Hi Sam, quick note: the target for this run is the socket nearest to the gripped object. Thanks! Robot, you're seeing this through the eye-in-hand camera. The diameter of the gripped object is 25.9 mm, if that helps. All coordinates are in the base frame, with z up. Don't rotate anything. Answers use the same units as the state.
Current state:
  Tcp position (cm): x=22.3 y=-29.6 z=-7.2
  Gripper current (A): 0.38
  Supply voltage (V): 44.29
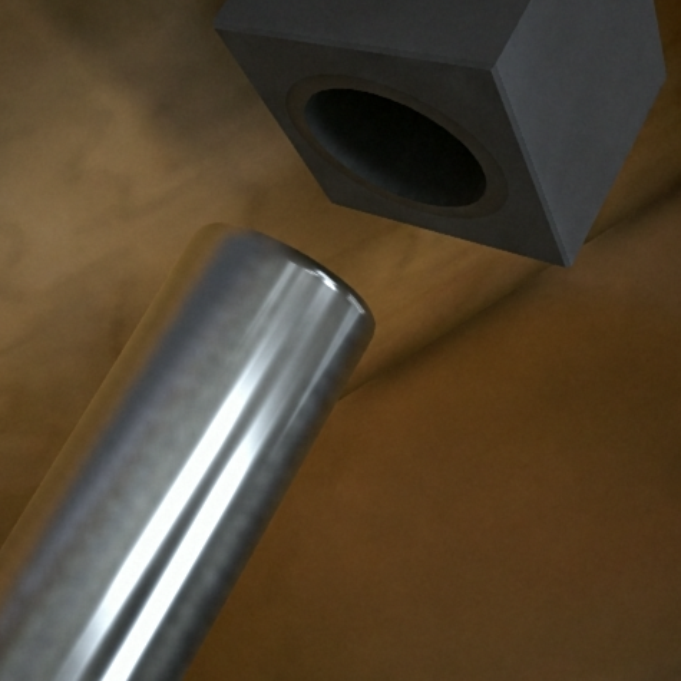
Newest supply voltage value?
44.29 V
